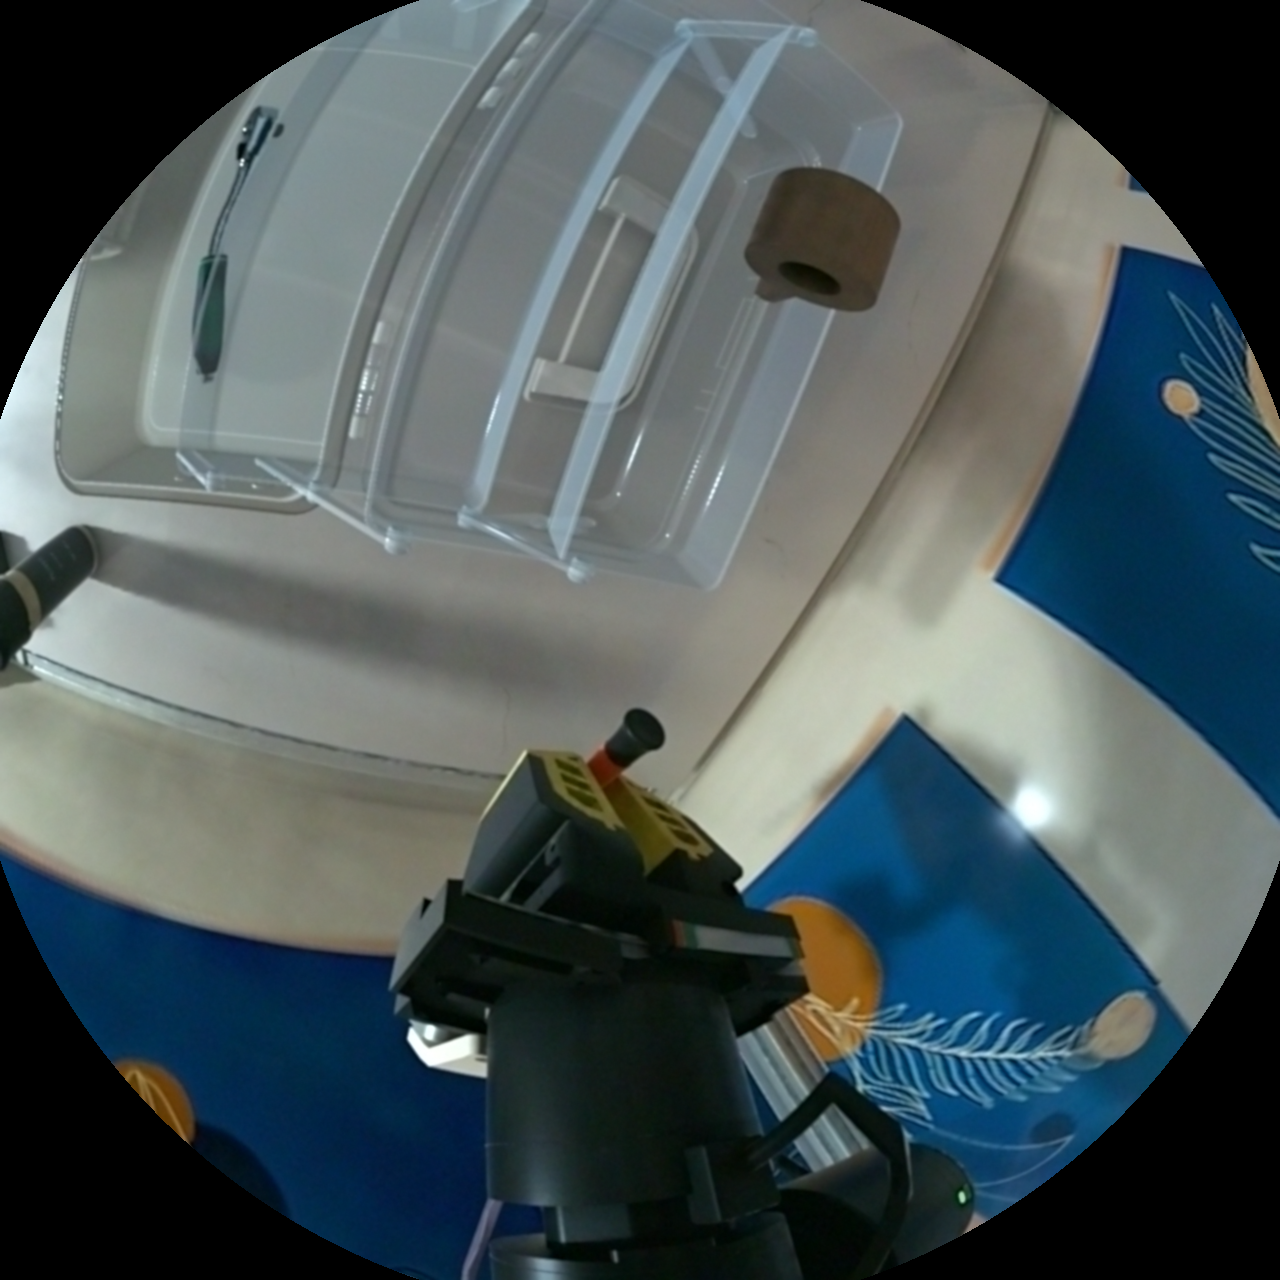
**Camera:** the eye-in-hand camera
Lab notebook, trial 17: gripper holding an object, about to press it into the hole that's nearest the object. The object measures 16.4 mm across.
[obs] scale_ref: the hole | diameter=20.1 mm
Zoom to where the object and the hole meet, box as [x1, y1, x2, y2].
[510, 210, 1280, 980]
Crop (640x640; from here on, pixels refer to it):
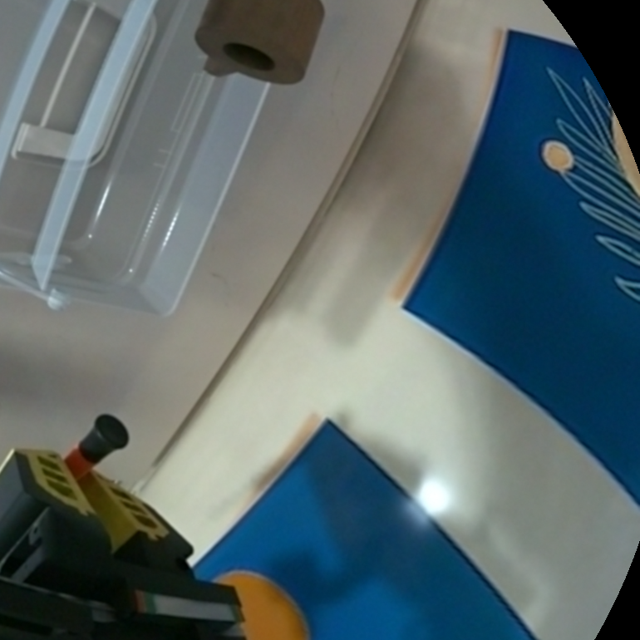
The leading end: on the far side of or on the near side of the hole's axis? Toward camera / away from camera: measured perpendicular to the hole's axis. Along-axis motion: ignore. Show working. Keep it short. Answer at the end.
Leading end at x=114, y=429, hole at x=248, y=57
Gap along the axis ≈ 149.5 mm
Pushed straight in, it lands at x=269, y=46
Its miss has a component of 17.4 px to the near side
Scale that way ≈ 1.12 px/mm
Offset = 17.4 / 1.12 = 15.5 mm
=> Near side
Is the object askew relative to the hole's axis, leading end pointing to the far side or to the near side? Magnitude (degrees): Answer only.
5° to the near side
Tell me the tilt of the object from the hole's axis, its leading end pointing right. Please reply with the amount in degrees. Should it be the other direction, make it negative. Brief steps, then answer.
Leading end at x=114, y=429
30 mm back along its center line: x=74, y=466
If it were straight, that would be at x=91, y=480
The difference has a component of 21.1 px left
At about 2.29 px/mm, that's 21.1 / 2.29 = 9.2 mm
Its rear end leans asin(9.2 / 30) = 18° that way, so its leading end points right
=> +18
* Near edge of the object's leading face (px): x=108, y=441
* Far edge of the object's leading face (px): x=119, y=417
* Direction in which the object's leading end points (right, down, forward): [0.57, -0.65, -0.50]
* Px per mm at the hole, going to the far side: 1.0
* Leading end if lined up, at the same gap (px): x=110, y=405
